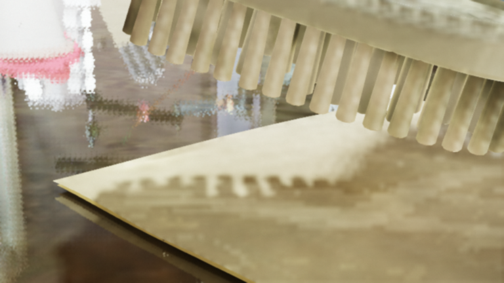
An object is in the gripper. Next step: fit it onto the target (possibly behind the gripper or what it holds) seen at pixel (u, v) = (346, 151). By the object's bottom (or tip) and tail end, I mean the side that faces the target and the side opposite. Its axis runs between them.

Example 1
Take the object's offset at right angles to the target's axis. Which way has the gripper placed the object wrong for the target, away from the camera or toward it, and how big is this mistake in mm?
Toward the camera, 19.7 mm.

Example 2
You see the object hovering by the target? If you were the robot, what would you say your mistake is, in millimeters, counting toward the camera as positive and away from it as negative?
+19.7 mm

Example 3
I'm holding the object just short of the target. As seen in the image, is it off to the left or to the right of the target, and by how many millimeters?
To the left, 11.3 mm

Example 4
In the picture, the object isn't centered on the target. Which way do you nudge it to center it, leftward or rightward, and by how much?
Rightward, 11.3 mm

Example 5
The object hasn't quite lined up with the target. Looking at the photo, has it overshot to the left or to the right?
It has overshot to the left.

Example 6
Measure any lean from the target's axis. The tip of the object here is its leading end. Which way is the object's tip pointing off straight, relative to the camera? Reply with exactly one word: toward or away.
away

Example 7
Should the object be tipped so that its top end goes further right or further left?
left
